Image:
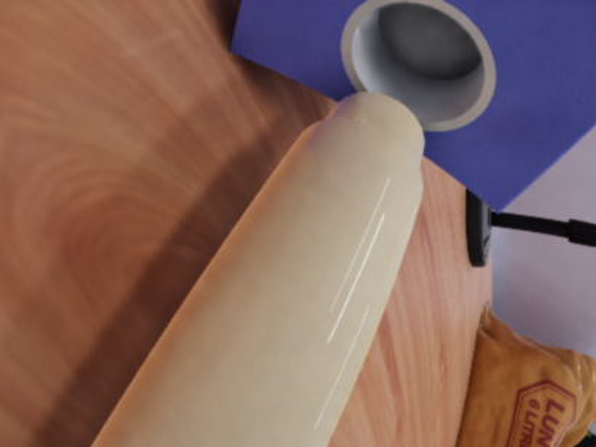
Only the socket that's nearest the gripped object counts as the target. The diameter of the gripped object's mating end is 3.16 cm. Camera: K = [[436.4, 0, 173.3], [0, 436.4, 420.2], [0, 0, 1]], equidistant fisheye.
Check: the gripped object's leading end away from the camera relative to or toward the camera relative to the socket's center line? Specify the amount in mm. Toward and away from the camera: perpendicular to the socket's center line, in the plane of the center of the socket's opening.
away, 22.2 mm
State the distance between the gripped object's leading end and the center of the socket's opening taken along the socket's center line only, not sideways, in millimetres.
3.5 mm
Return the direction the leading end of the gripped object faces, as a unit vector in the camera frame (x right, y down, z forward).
[0.50, -0.85, 0.17]
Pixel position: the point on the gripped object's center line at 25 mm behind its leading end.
(352, 184)
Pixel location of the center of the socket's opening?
(417, 64)
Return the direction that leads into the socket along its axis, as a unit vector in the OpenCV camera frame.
[0.51, -0.83, 0.22]
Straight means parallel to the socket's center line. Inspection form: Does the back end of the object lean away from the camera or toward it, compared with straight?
The back end leans 2.9° away from the camera.
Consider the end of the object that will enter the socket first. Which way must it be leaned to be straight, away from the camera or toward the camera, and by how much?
Away from the camera, 2.9°
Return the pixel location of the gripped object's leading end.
(378, 131)
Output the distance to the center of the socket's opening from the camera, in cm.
11.8 cm
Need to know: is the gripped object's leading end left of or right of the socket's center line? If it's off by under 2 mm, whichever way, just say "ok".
ok
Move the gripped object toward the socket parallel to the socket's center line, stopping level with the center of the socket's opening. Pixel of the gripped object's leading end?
(381, 126)
